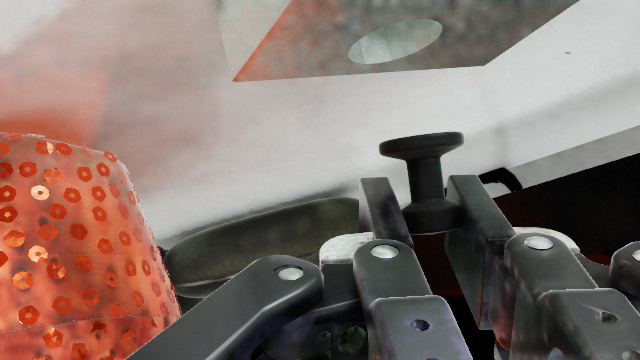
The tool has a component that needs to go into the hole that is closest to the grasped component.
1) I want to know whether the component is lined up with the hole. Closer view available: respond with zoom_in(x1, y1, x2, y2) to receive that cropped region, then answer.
zoom_in(250, 0, 560, 310)
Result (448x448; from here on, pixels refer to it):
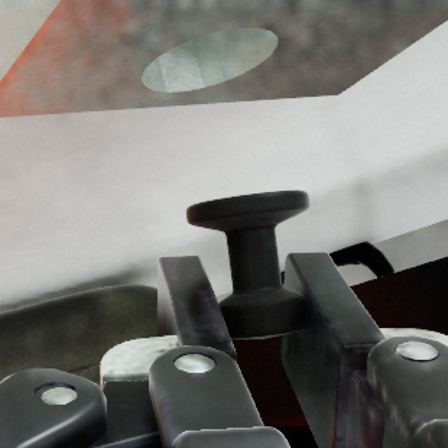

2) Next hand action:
Tilt the component's rear end 9° to the right and 9° nearer to the camera, pivoting on its leading end. Then slide it straight in.

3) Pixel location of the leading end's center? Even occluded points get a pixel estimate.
(246, 198)

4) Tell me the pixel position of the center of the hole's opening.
(209, 61)

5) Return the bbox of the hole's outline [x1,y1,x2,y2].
[141, 27, 277, 92]

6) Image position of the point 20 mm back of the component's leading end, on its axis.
(261, 320)

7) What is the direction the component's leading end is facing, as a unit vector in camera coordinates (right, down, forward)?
[-0.12, -0.99, 0.02]

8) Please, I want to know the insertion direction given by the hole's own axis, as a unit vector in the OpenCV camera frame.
[-0.24, -0.95, 0.20]

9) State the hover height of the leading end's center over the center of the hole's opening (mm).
24.1 mm

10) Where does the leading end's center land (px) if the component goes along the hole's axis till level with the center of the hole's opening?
(207, 63)

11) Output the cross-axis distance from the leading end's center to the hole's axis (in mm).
0.5 mm
